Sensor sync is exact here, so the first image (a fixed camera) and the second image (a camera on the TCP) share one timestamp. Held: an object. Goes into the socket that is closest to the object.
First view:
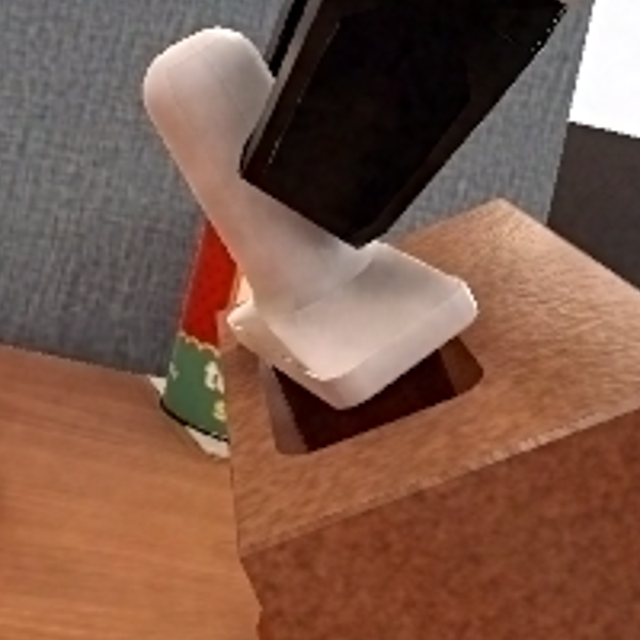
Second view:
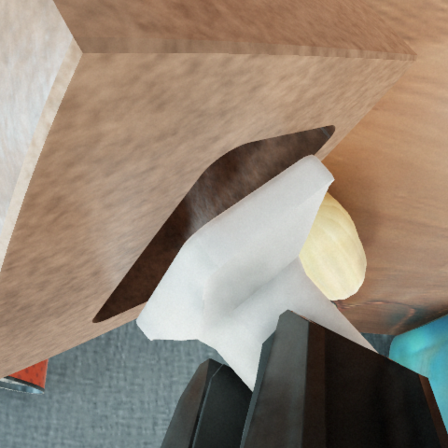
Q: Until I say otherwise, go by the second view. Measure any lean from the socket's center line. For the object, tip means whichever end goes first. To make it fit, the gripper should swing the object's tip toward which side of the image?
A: Right
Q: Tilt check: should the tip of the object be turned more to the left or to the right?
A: right
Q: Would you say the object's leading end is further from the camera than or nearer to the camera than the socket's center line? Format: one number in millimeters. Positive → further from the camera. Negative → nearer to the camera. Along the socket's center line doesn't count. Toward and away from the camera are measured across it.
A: +0.1
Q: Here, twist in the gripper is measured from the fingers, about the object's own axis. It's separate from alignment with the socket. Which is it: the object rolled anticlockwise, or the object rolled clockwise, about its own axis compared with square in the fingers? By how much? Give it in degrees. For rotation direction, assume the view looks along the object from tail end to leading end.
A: 16° anticlockwise
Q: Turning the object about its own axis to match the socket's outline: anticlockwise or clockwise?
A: clockwise
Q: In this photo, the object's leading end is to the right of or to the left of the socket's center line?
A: left
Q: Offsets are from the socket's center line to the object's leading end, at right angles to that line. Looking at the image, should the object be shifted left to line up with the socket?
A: No
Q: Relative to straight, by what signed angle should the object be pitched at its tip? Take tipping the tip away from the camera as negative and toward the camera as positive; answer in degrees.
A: -5°
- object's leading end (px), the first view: (345, 328)
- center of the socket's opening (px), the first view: (349, 345)
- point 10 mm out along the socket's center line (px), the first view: (326, 291)
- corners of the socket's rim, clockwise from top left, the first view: (250, 320), (399, 260), (494, 382), (278, 465)
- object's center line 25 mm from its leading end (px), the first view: (269, 198)
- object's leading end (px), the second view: (209, 250)
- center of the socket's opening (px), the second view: (204, 235)
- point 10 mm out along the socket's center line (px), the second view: (238, 283)
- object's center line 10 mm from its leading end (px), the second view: (247, 296)
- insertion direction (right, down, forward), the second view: [-0.60, -0.74, 0.30]
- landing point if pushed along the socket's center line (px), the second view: (200, 238)
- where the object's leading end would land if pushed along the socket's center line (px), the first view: (351, 343)
